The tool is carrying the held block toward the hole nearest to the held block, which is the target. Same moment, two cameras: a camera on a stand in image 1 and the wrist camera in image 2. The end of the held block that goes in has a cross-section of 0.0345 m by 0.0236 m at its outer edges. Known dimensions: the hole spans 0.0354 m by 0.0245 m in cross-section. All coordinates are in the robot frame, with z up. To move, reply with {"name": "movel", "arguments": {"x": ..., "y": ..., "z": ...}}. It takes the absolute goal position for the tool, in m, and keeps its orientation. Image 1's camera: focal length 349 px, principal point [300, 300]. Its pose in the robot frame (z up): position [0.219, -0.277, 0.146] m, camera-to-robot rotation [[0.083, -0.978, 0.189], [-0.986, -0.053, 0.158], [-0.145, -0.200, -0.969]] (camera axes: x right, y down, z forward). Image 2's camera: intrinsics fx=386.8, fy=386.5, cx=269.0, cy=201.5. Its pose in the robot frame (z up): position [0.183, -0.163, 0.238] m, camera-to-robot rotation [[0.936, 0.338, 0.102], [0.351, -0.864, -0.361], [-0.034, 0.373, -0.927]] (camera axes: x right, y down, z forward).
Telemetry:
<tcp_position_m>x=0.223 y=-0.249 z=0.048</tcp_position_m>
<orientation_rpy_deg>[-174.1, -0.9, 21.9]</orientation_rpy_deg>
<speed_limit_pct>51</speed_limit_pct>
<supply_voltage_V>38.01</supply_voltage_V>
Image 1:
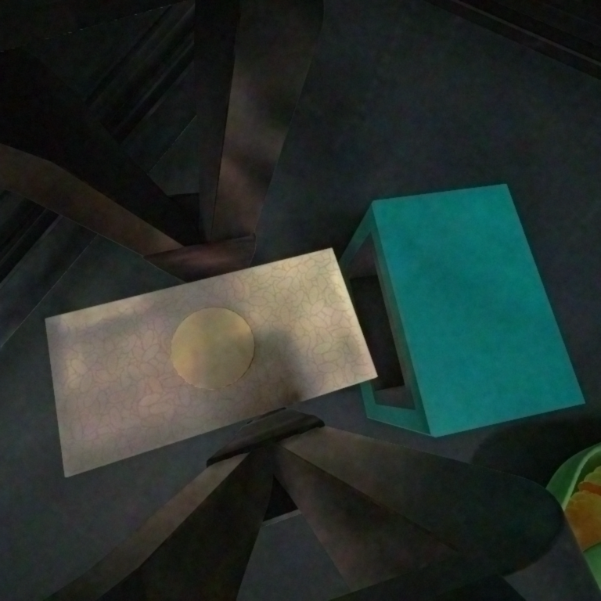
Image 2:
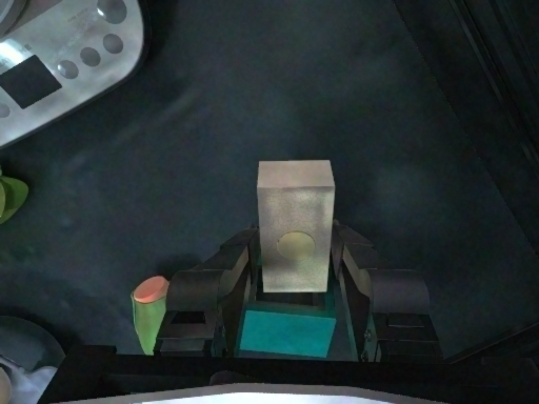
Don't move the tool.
{"name": "movel", "arguments": {"x": 0.223, "y": -0.249, "z": 0.048}}
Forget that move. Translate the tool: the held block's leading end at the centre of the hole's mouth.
{"name": "movel", "arguments": {"x": 0.222, "y": -0.257, "z": 0.048}}
